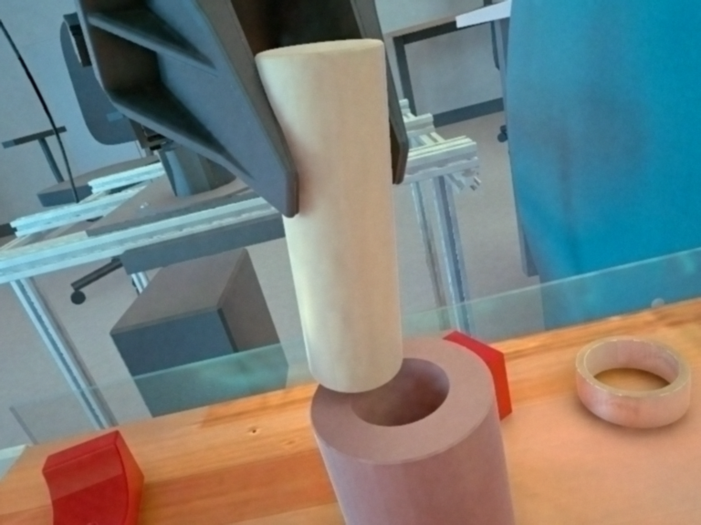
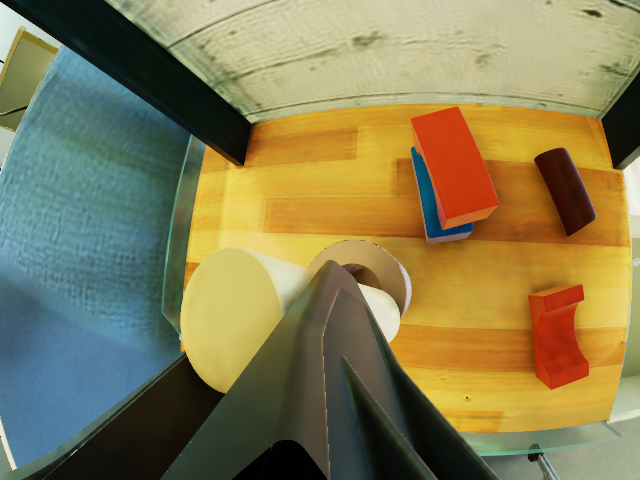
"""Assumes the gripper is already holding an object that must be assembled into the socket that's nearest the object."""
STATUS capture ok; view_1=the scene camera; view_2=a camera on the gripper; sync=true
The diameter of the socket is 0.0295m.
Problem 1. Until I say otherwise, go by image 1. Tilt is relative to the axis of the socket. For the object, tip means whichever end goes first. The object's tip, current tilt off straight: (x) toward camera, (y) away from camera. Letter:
y
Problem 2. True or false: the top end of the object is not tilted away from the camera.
True
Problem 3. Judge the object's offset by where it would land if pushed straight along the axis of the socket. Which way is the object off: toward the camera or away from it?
Away from the camera, 11.7 mm.
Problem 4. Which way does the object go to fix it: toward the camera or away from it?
Toward the camera, 11.7 mm.
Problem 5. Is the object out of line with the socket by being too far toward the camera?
No
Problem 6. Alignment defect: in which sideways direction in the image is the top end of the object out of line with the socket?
Right
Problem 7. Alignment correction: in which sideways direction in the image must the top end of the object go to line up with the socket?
Left
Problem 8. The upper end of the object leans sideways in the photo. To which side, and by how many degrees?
Right, 8°
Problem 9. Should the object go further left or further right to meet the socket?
right
